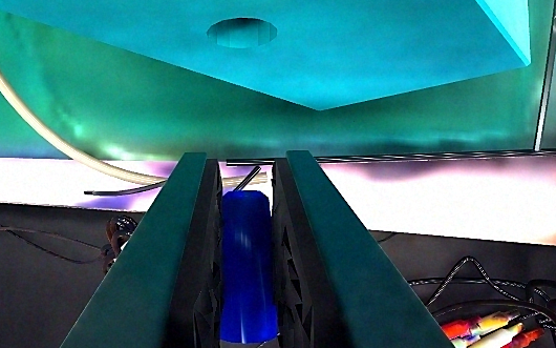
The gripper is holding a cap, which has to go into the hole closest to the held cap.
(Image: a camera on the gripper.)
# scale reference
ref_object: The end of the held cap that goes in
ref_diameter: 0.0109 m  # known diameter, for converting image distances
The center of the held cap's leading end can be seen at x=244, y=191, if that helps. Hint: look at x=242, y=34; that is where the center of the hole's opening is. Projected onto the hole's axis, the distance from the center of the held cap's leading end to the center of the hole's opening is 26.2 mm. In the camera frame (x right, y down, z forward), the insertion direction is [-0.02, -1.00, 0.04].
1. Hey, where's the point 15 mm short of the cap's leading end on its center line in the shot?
x=246, y=272
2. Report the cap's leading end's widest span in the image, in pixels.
49
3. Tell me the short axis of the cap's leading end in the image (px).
2
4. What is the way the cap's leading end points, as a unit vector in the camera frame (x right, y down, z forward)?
[-0.02, -1.00, 0.02]
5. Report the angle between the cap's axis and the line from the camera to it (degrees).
87
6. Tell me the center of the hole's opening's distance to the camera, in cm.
8.0 cm
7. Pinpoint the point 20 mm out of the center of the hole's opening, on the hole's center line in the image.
x=244, y=151
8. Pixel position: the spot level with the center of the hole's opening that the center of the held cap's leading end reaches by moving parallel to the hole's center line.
x=241, y=50
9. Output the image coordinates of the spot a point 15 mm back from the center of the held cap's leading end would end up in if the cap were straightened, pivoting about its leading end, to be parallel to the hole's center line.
x=246, y=273
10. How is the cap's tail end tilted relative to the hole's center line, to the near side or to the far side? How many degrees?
1 degree to the far side
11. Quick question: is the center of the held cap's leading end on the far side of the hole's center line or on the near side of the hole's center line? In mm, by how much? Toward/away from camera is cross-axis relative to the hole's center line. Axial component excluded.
7.3 mm to the far side
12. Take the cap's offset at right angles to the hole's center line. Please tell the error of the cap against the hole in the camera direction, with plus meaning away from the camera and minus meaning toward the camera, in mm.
+7.3 mm
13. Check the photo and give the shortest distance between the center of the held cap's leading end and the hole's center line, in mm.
7.3
